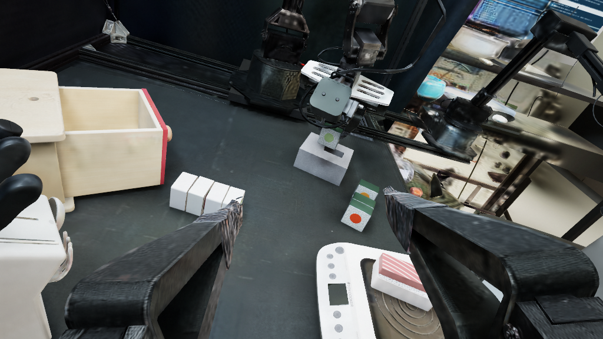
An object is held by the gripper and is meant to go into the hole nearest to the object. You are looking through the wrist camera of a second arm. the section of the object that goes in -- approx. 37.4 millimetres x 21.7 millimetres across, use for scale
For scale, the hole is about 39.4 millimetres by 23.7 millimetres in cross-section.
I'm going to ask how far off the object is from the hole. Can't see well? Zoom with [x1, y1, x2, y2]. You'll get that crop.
[290, 100, 390, 200]
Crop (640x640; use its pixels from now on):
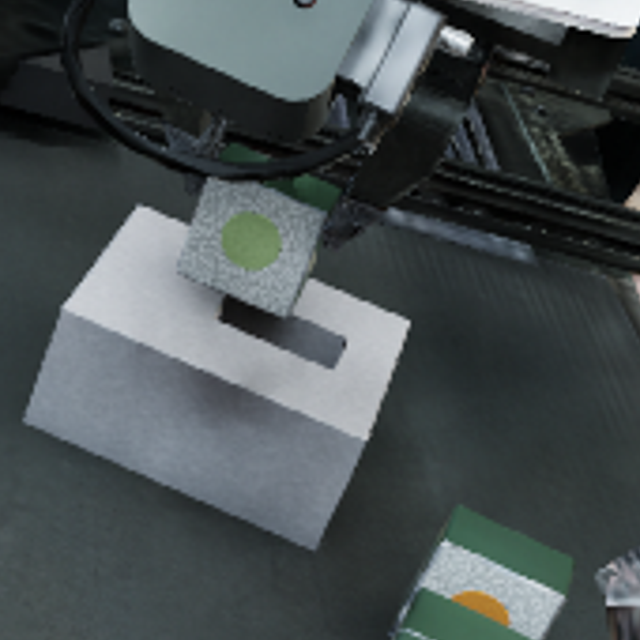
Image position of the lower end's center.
(238, 283)
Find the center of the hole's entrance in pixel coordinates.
(281, 328)
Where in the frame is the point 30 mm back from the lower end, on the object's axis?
(270, 199)
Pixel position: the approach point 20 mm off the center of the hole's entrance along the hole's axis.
(305, 272)
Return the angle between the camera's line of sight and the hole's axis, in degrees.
63°
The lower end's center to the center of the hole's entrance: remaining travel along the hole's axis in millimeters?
1.4 mm
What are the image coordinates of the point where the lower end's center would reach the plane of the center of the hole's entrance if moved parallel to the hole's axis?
(236, 287)
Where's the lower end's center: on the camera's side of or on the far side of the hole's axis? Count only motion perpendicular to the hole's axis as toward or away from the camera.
far side
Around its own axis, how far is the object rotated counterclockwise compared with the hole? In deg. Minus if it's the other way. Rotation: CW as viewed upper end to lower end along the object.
-1
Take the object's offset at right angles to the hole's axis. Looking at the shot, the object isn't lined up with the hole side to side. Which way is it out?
Left
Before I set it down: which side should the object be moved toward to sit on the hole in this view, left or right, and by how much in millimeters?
Right, 17.2 millimeters
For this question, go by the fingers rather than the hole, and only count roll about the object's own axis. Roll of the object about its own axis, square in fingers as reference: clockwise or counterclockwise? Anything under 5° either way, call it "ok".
ok
